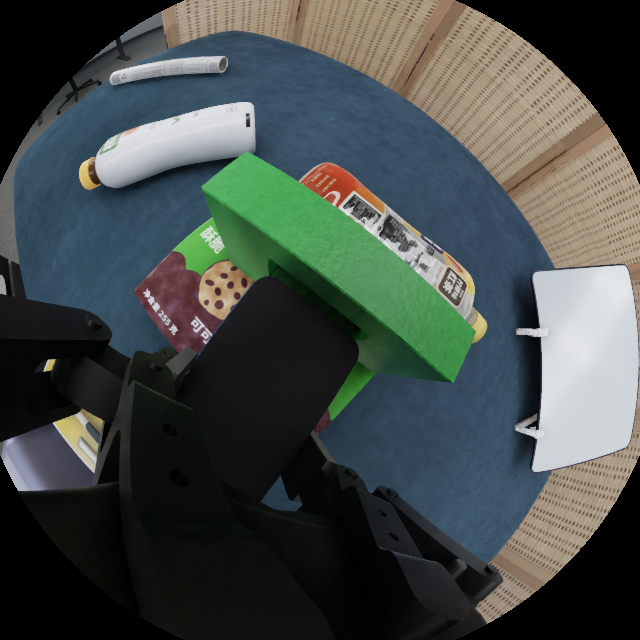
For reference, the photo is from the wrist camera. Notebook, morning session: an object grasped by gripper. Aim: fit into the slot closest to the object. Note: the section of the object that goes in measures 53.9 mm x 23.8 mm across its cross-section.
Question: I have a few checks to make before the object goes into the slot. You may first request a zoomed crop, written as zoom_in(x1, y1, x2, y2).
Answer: zoom_in(110, 200, 440, 530)
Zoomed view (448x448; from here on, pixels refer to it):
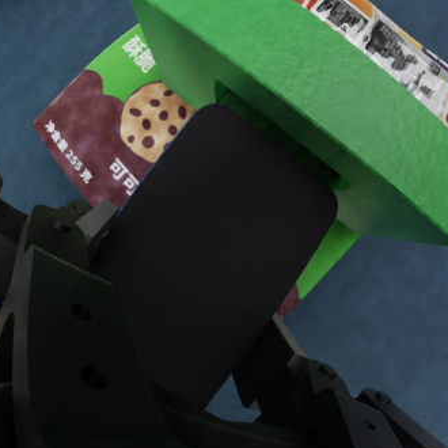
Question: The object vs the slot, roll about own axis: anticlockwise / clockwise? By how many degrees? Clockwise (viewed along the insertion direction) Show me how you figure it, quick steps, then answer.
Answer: Across its leading end, its midline runs from [219, 105] to [322, 188]
Matched to the slot, that would run from [217, 109] to [328, 188]
So it's rolled about 13° clockwise
Final answer: clockwise, 13 deg
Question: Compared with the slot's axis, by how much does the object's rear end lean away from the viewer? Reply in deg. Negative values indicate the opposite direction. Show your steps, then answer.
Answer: If it were straight, the object would be seen about 76° from end-on
It's seen about 75° from end-on
Its rear end leans 76 - 75 = 1° toward the viewer, so its leading end points away from the viewer
Final answer: -1
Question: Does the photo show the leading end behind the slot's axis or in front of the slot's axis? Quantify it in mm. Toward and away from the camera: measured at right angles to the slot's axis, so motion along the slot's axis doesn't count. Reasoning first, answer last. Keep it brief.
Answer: Leading end at [273, 149], slot at [278, 140]
Gap along the axis ≈ 4.3 mm
Pushed straight in, it lands at [281, 139]
Its miss has a component of 2.9 px toward the viewer
Scale that way ≈ 0.84 px/mm
Offset = 2.9 / 0.84 = 3.5 mm
Final answer: in front, 3.5 mm
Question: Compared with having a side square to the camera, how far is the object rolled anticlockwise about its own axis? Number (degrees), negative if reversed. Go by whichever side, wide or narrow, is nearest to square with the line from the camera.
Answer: -15
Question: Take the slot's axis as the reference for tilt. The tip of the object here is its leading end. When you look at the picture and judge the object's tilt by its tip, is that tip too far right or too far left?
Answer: The tip is too far left.
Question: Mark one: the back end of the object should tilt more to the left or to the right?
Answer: left
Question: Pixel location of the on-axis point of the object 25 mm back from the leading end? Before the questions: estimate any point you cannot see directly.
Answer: [228, 214]
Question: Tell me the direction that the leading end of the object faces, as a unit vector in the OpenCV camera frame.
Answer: [0.55, -0.80, 0.24]
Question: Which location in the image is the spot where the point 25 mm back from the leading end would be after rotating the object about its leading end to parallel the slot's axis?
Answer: [225, 212]
